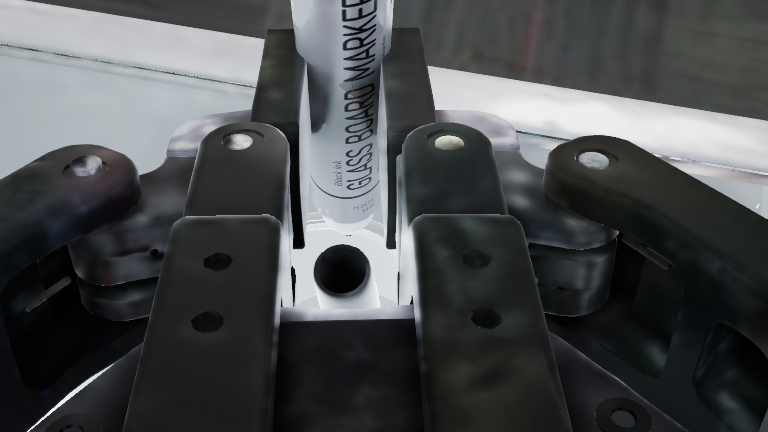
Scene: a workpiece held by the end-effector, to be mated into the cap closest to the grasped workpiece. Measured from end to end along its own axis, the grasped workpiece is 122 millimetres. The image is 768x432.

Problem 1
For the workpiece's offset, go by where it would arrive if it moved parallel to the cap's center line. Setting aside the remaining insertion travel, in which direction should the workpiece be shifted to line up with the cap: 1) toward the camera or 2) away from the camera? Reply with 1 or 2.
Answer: 2
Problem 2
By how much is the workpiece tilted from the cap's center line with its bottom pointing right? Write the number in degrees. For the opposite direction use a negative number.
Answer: -4
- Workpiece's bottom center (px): (348, 233)
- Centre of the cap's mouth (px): (341, 270)
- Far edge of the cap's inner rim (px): (336, 248)
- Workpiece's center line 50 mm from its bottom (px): (345, 135)
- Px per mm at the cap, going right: 3.6
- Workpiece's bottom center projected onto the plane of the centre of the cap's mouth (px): (356, 271)
